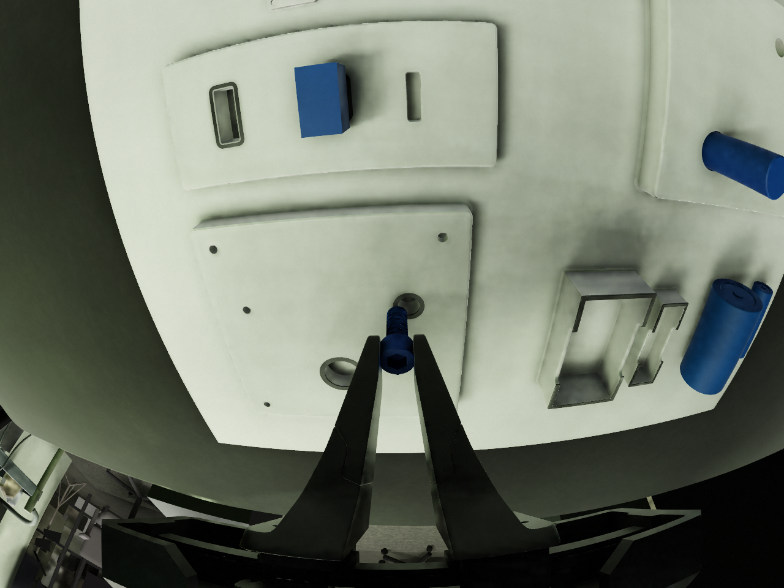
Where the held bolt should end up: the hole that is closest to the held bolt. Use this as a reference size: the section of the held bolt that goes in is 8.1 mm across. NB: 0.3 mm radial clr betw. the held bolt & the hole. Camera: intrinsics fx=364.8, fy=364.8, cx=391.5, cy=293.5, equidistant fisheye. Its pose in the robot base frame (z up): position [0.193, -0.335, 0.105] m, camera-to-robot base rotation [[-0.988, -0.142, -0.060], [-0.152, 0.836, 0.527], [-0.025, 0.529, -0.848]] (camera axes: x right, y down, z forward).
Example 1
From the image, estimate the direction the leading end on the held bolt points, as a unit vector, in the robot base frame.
[0.02, 0.00, -1.00]
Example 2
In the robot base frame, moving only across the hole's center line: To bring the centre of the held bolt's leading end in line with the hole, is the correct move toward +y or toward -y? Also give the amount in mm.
3 mm -y
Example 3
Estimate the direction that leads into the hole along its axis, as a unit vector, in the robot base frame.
[0.00, 0.00, -1.00]
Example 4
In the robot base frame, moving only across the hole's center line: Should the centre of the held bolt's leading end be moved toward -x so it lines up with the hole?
Yes
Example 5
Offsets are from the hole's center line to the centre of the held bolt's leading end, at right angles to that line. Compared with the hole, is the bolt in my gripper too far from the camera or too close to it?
It's too far from the camera.
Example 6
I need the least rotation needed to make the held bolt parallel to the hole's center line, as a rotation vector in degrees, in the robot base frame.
[0, 1, 0]
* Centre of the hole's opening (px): [408, 306]
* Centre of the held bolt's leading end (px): [397, 313]
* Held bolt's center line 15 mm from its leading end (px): [397, 337]
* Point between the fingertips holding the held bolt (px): [393, 339]
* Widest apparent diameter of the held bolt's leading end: 20 px
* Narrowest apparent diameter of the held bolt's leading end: 16 px
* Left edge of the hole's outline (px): [397, 306]
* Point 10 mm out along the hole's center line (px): [409, 321]
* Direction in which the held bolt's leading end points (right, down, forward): [0.01, -0.53, 0.85]
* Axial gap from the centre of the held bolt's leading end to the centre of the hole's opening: 1 mm
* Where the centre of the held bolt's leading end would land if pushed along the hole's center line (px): [397, 311]
